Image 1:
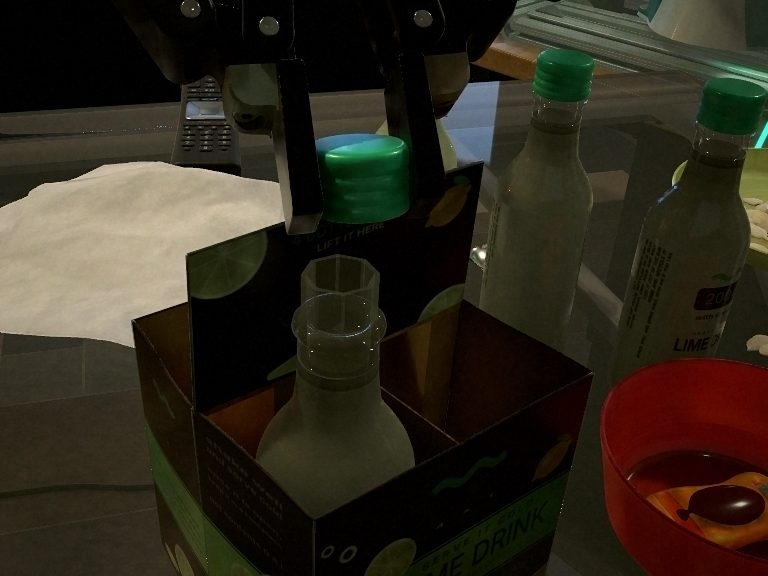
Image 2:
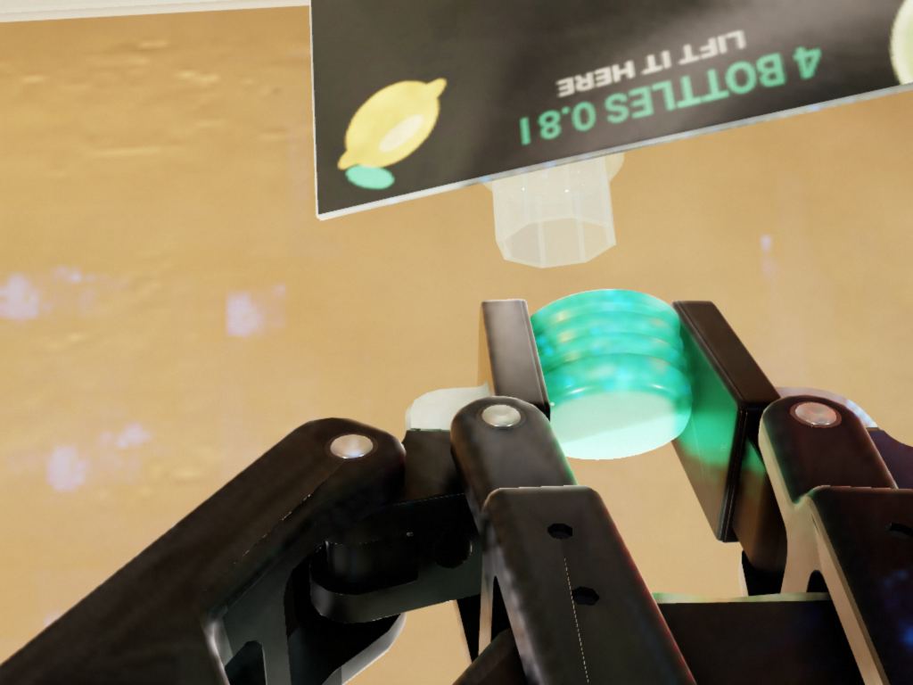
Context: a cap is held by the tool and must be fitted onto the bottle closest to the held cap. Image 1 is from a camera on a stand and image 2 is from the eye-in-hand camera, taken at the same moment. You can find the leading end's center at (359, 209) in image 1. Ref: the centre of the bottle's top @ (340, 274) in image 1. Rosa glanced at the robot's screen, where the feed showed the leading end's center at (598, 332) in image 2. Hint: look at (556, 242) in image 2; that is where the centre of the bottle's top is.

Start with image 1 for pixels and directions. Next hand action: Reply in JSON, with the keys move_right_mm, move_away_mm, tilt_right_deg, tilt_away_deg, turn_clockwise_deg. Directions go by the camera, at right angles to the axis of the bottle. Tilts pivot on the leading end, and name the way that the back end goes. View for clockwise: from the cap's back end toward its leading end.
{"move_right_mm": -4.3, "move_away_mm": -3.8, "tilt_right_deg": 4, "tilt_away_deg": -11, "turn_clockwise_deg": 0}
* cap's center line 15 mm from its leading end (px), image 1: (357, 150)
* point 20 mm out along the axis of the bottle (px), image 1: (342, 205)
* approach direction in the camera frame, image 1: [-0.05, 0.84, 0.54]
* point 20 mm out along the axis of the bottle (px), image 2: (566, 354)
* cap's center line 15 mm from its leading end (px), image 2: (608, 415)
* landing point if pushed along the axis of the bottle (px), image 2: (589, 234)
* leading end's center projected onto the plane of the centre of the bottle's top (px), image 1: (357, 267)
